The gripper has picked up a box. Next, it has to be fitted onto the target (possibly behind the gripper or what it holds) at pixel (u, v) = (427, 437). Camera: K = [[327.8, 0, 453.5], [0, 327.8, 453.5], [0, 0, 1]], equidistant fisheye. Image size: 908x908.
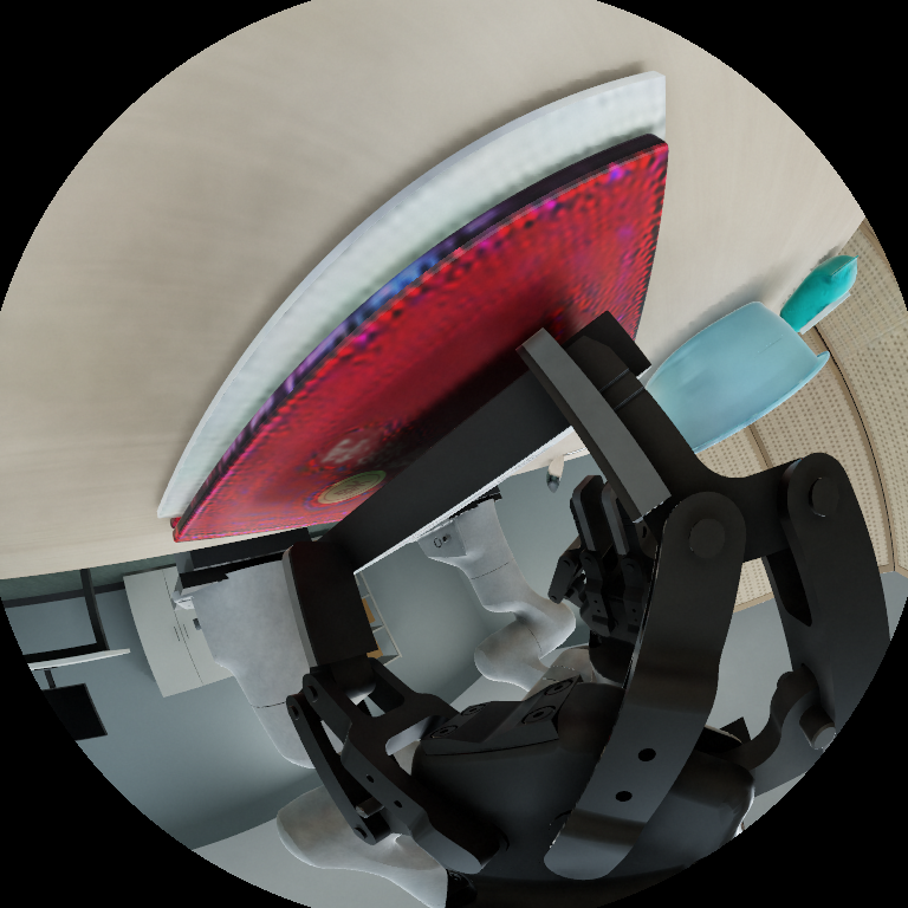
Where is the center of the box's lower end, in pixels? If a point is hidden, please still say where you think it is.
(459, 459)
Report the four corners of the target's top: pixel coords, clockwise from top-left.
(172, 544), (671, 140), (634, 360), (367, 517)
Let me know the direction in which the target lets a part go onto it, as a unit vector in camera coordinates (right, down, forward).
[-0.42, -0.87, 0.24]
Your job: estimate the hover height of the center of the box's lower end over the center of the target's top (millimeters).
15.7
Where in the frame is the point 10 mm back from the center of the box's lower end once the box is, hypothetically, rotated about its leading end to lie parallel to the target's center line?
(469, 480)
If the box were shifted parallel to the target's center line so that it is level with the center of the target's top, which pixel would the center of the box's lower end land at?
(444, 427)
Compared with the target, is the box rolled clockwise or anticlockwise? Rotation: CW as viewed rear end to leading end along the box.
anticlockwise
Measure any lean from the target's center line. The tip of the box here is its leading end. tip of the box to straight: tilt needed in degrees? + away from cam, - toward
+4°
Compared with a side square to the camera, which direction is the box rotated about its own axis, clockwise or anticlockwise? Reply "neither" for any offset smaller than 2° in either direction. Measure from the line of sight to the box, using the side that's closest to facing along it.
anticlockwise
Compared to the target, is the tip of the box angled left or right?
Left.
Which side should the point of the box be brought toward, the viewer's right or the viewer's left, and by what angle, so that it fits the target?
The viewer's right, 8°
